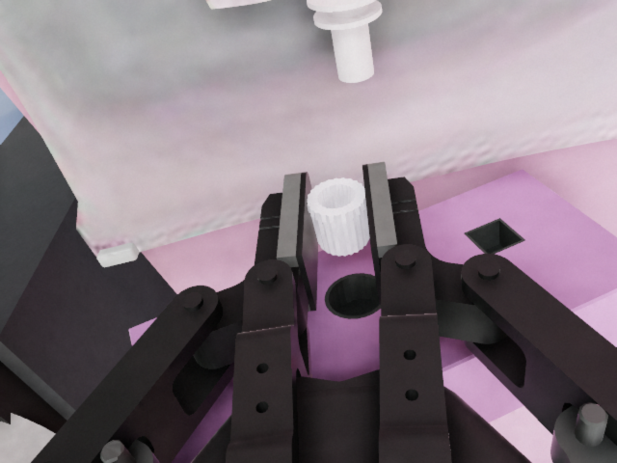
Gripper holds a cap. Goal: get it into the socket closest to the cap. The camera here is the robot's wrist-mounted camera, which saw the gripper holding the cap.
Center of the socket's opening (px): [356, 295]
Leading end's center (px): [344, 240]
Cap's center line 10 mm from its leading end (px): [339, 215]
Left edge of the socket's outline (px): [328, 300]
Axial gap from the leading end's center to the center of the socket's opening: 15.5 mm
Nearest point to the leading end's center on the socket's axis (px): [348, 257]
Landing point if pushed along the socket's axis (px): [352, 277]
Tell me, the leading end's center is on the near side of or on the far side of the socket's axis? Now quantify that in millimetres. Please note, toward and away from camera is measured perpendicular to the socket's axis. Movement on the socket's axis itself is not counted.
7.9 mm to the far side
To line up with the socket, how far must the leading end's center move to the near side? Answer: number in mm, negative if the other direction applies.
7.9
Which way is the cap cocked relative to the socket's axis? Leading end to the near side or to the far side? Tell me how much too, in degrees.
2.9° to the far side
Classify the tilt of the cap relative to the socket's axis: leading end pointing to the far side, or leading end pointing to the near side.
Far side
